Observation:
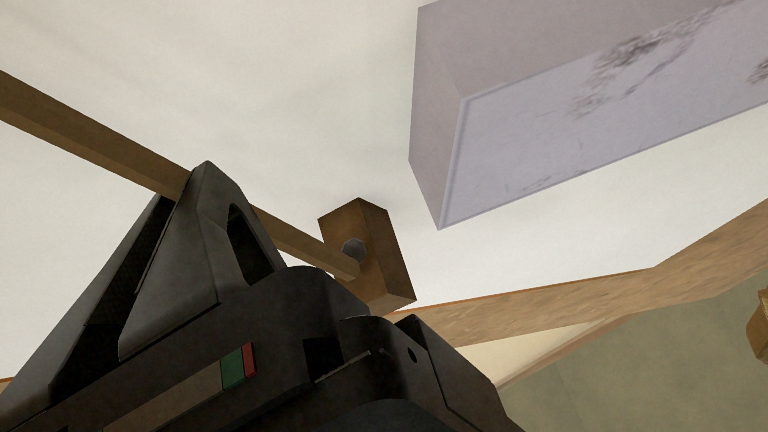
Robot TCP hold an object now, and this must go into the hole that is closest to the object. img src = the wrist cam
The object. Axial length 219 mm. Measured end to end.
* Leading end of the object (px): [349, 269]
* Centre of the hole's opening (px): [353, 252]
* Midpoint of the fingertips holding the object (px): [199, 190]
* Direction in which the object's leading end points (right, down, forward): [0.42, 0.30, 0.86]
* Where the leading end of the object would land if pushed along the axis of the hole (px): [357, 272]
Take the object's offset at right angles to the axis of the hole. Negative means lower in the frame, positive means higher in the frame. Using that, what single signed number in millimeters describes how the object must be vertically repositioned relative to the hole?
+6.5 mm
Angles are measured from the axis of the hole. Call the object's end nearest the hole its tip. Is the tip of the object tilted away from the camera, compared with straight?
Yes
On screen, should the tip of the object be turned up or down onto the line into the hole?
up
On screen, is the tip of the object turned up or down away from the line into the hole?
down
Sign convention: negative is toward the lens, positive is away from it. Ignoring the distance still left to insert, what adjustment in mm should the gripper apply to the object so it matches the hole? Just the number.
4.4
